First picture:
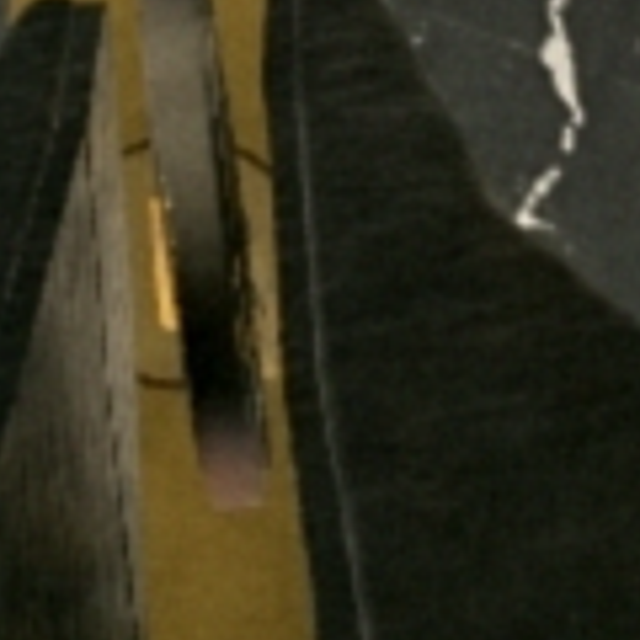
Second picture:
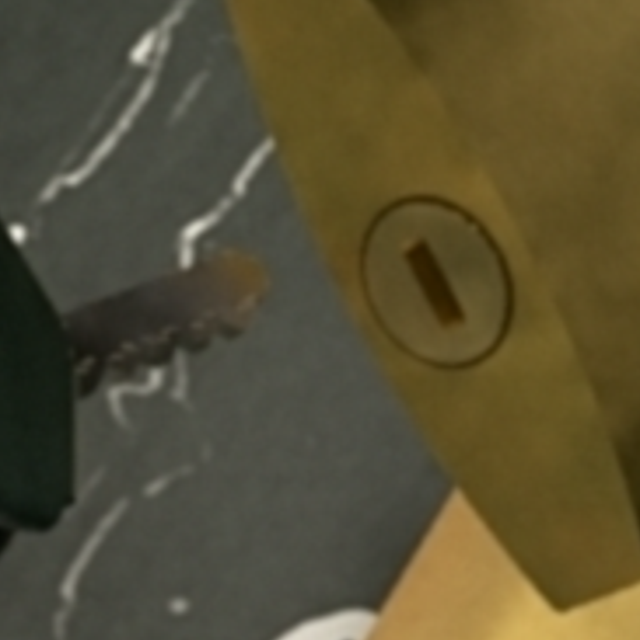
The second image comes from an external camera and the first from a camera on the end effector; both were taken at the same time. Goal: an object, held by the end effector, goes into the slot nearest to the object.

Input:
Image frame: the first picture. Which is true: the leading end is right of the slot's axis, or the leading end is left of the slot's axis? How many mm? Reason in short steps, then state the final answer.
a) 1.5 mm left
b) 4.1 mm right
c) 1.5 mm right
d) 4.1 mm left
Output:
Leading end at (254, 336), slot at (181, 260)
Gap along the axis ≈ 10.8 mm
Pushed straight in, it lands at (268, 387)
Its miss has a component of 89.8 px right
Scale that way ≈ 22.13 px/mm
Offset = 89.8 / 22.13 = 4.1 mm
=> b

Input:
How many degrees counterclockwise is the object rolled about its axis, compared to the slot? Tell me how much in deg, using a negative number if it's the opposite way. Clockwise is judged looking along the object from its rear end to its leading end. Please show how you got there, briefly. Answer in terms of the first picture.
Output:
Across its leading end, its midline runs from (232, 340) to (275, 333)
Matched to the slot, that would run from (231, 339) to (276, 334)
So it's rolled about 2° counterclockwise
=> 2

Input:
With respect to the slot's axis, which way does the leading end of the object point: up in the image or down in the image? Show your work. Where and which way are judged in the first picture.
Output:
Leading end at (254, 336)
30 mm back along its center line: (211, 244)
If it were straight, that would be at (201, 158)
The difference has a component of 84.6 px down in the image
At about 27.64 px/mm, that's 84.6 / 27.64 = 3.1 mm
Its rear end leans asin(3.1 / 30) = 6° that way, so its leading end points up in the image
=> Up

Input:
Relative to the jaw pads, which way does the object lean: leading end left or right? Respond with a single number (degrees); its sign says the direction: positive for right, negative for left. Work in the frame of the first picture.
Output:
-1

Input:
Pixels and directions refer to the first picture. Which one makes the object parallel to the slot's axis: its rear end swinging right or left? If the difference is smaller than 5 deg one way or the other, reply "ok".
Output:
ok

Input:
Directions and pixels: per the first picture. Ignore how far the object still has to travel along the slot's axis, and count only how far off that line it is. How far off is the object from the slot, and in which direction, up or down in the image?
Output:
5.8 mm down
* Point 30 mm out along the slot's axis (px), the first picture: (118, 82)
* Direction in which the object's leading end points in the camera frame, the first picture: [0.01, 0.20, 0.98]
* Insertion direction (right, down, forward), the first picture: [0.02, 0.30, 0.95]
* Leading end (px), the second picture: (256, 274)
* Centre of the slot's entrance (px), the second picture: (434, 284)
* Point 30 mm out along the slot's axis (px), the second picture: (154, 459)
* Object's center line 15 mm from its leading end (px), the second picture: (99, 336)
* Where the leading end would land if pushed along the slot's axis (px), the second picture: (353, 217)
